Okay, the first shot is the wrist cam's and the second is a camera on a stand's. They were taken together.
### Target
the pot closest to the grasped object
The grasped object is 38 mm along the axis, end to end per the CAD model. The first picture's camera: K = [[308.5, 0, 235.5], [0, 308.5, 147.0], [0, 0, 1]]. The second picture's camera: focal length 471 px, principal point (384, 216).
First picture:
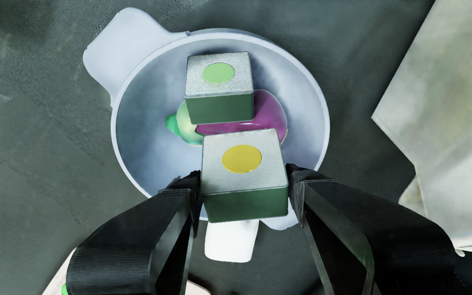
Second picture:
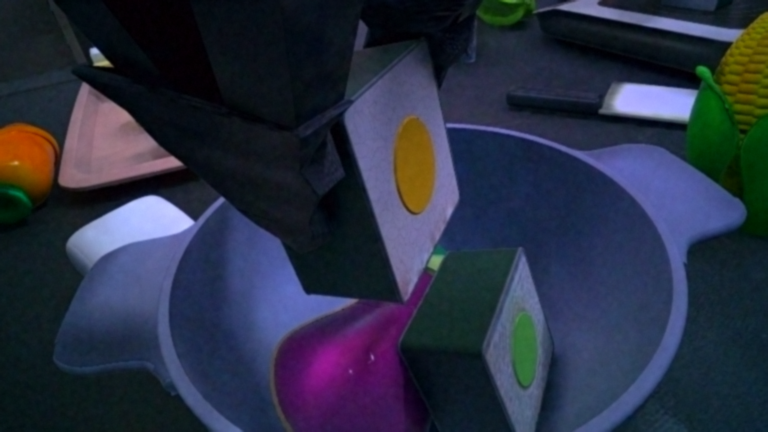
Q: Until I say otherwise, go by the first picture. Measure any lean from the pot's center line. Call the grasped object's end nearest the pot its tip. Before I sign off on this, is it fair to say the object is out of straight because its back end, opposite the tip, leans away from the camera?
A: Yes
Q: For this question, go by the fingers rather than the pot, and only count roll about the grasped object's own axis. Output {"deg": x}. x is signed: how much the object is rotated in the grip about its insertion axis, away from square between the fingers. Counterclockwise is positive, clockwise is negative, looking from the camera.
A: {"deg": 5}
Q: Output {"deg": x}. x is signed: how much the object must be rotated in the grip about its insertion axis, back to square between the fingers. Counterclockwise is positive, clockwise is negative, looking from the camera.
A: {"deg": -5}
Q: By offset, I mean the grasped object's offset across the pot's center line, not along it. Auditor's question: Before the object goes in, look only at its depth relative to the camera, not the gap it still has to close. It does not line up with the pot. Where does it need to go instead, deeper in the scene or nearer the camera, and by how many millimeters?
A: Deeper in the scene, 1.1 mm
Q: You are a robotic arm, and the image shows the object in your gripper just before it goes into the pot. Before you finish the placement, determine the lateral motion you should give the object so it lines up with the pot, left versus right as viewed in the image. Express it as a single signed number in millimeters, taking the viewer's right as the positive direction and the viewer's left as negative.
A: -10.2 mm
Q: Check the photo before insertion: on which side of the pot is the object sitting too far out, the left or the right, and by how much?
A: The right, 10.2 mm
